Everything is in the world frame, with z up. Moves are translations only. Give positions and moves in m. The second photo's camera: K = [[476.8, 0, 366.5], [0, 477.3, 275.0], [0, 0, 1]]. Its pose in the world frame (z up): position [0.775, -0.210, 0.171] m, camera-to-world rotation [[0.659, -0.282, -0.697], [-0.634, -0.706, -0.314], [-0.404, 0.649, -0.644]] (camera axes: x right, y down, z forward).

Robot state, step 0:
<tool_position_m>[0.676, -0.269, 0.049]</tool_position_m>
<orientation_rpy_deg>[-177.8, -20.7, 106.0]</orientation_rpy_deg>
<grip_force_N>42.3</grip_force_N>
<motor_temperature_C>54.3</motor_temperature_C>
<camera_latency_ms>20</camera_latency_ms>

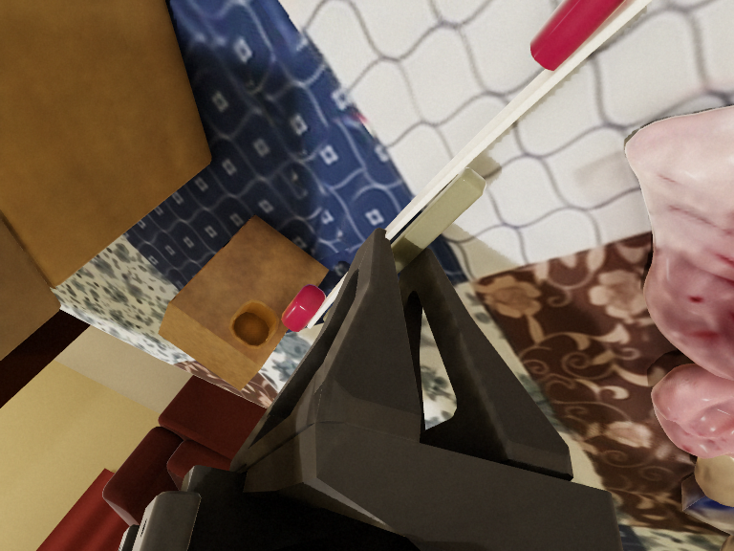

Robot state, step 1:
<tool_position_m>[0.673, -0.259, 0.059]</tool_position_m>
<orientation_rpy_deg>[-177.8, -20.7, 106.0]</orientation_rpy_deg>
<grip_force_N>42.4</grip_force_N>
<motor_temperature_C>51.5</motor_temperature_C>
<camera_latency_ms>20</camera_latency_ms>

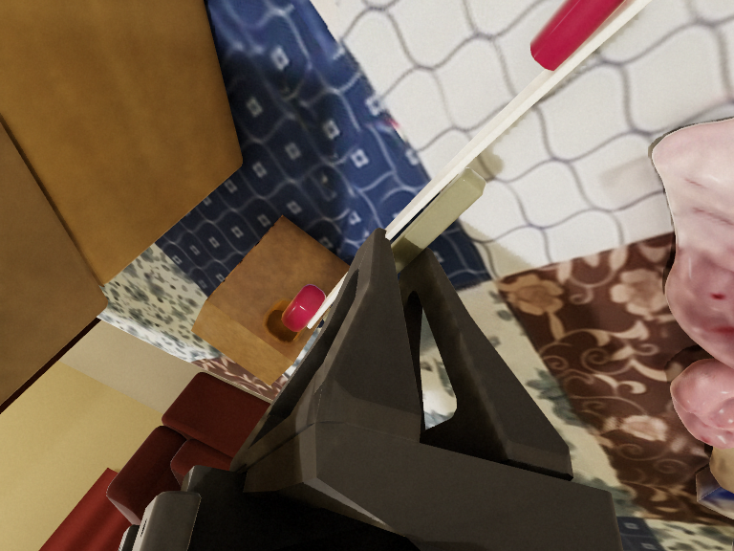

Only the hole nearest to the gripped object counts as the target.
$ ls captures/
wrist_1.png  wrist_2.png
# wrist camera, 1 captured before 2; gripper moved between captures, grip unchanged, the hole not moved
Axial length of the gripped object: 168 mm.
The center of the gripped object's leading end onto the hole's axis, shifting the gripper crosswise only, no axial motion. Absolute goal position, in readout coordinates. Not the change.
[0.672, -0.257, 0.059]
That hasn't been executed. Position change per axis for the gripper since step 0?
[-0.003, 0.010, 0.010]
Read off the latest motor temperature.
51.5 C
